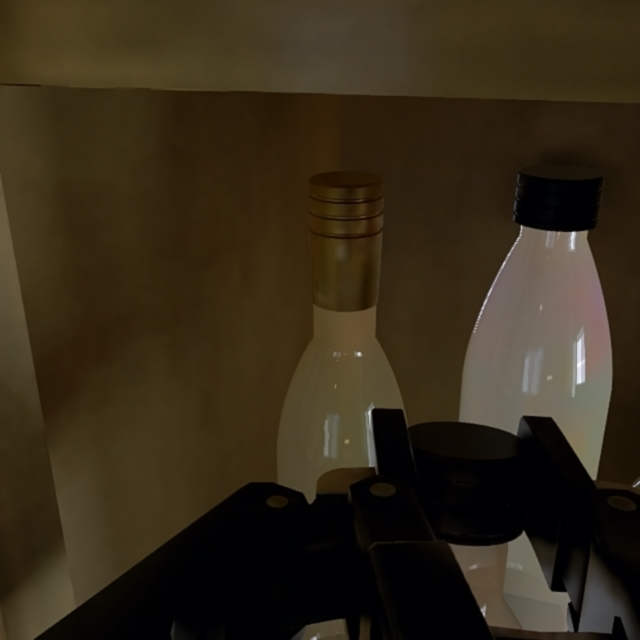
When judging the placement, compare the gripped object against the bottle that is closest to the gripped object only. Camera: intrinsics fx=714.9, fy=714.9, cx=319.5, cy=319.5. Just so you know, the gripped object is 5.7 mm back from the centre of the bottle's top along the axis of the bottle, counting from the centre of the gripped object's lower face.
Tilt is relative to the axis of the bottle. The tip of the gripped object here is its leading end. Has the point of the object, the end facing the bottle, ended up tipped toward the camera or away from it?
Toward the camera
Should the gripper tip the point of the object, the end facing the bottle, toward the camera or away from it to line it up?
Away from it
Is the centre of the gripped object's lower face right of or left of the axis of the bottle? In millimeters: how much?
Right, 0.7 mm
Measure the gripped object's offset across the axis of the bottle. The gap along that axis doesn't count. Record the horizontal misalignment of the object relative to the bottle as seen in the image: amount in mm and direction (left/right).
0.7 mm right
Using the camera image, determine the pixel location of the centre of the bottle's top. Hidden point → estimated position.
(453, 538)
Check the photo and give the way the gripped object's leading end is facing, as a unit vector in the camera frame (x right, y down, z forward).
[-0.04, 0.99, 0.14]
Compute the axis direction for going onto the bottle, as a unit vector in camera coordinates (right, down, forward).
[0.00, 0.92, 0.38]
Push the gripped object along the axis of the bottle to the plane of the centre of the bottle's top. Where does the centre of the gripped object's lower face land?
(456, 537)
